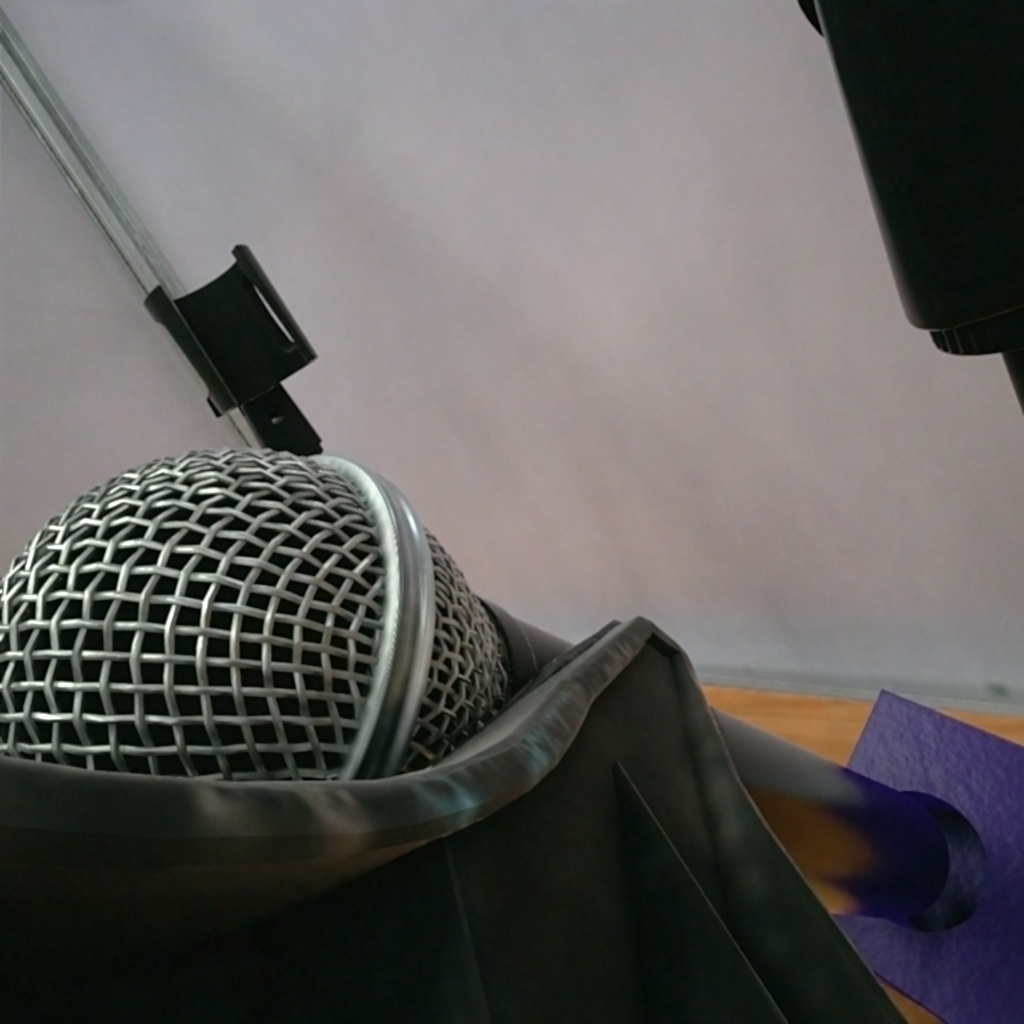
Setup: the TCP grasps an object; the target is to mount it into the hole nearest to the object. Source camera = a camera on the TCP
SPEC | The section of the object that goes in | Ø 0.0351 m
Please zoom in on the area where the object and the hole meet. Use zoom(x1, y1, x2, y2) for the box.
zoom(600, 644, 980, 1024)
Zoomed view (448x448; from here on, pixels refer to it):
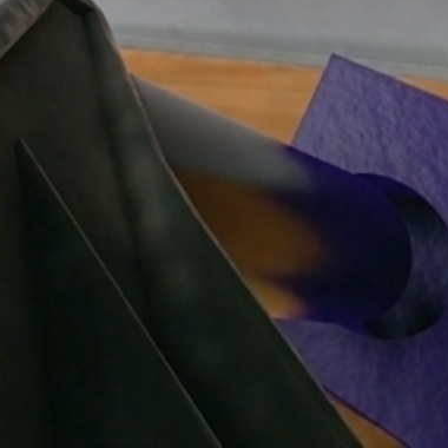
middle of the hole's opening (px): (370, 252)
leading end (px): (333, 243)
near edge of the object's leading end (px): (410, 281)
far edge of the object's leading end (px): (265, 210)
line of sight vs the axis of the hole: 18°
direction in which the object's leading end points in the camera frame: [0.65, 0.38, 0.65]
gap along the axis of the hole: 16.4 mm
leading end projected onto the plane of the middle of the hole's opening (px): (355, 254)
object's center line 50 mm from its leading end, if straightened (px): (250, 204)
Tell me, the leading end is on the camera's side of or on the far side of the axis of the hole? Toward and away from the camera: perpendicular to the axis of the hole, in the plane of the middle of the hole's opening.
far side
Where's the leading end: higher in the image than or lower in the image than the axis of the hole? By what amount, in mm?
lower, 2.0 mm
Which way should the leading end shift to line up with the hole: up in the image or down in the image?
up
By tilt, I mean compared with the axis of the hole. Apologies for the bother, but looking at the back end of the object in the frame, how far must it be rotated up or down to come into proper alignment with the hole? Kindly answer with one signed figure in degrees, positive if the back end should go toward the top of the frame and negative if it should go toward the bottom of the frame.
+3°
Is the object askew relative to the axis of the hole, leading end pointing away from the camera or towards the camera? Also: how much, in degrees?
away, 2°
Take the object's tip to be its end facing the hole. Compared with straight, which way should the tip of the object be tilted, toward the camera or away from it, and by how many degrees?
Toward the camera, 2°
